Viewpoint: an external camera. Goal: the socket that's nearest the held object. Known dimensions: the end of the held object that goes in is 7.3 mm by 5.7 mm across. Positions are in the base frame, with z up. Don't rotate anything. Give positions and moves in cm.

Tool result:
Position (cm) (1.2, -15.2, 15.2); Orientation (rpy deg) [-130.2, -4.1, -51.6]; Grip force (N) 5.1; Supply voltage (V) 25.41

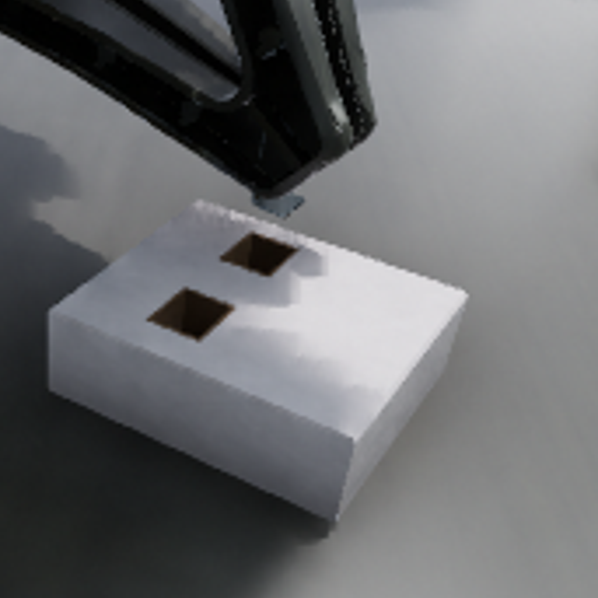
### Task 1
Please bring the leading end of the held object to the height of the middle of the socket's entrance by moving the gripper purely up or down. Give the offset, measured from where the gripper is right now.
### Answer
(0.0, 0.0, -0.6)
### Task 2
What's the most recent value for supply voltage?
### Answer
25.41 V
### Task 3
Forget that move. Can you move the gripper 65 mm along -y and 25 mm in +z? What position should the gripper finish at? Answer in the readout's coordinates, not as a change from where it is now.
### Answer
(1.2, -21.7, 17.7)
